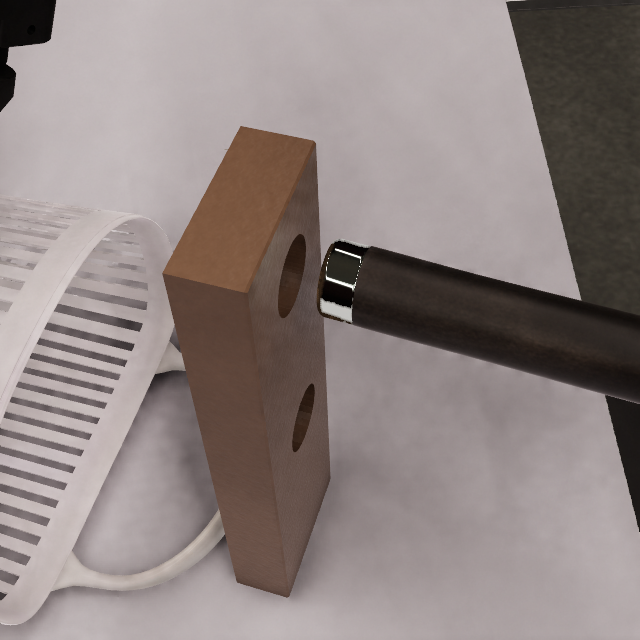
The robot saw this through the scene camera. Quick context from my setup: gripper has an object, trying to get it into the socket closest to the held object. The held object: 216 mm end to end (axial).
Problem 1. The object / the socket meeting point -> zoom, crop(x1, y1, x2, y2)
crop(250, 60, 630, 440)
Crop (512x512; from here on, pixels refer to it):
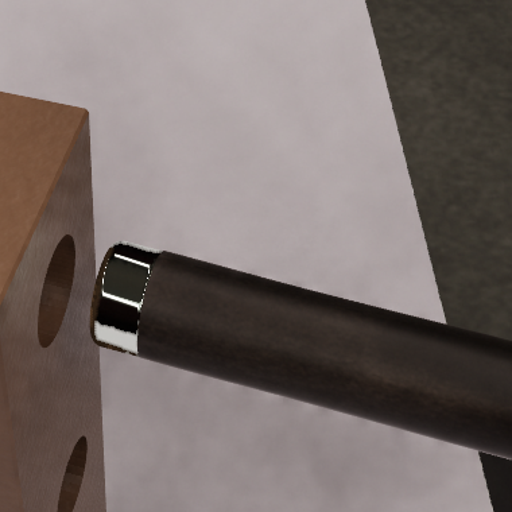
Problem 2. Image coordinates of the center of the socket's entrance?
[57, 291]
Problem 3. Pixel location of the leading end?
[102, 291]
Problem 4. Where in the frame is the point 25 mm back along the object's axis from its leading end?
[243, 325]
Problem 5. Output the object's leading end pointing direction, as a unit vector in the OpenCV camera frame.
[-0.95, -0.24, 0.20]
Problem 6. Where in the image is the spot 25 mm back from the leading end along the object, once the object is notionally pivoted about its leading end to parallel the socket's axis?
[243, 323]
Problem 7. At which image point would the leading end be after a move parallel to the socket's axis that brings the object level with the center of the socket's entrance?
[59, 281]
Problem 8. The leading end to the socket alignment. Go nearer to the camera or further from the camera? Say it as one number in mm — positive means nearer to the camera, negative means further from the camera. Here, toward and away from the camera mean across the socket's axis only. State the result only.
-0.2
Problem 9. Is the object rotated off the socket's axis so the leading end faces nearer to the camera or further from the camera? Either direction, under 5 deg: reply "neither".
neither
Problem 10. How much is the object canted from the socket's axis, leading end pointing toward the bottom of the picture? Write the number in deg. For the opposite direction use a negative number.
-1
